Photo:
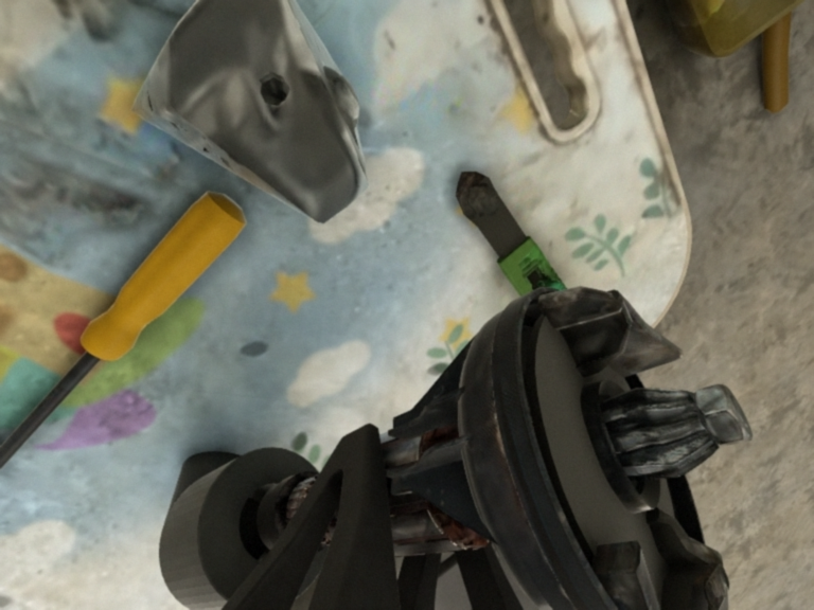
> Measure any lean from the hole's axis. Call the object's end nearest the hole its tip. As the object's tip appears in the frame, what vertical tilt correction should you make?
Tip tilted down
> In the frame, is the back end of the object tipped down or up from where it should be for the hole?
down
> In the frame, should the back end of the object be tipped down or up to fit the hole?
up
